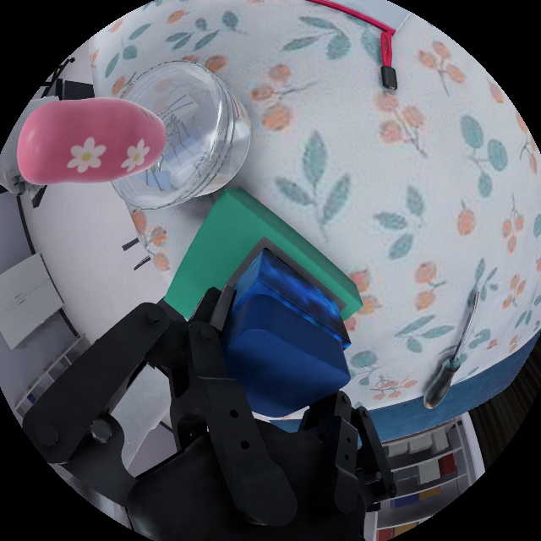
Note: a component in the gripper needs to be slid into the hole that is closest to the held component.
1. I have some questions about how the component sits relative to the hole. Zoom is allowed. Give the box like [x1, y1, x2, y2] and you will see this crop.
[170, 220, 420, 470]
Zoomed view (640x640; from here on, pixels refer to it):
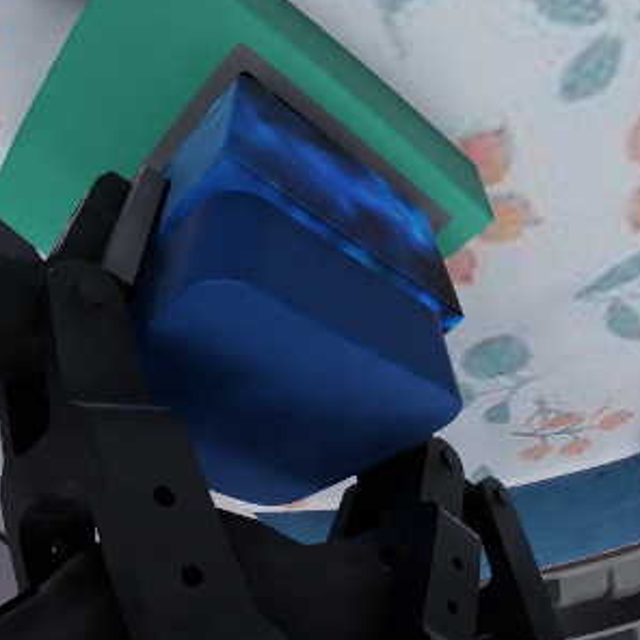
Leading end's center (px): (263, 229)
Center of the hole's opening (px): (265, 222)
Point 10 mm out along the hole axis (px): (259, 244)
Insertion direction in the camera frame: [0.19, -0.42, 0.89]
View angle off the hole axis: 37°
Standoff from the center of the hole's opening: 6.8 mm
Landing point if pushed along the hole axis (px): (267, 215)
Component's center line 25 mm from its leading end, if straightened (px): (243, 293)
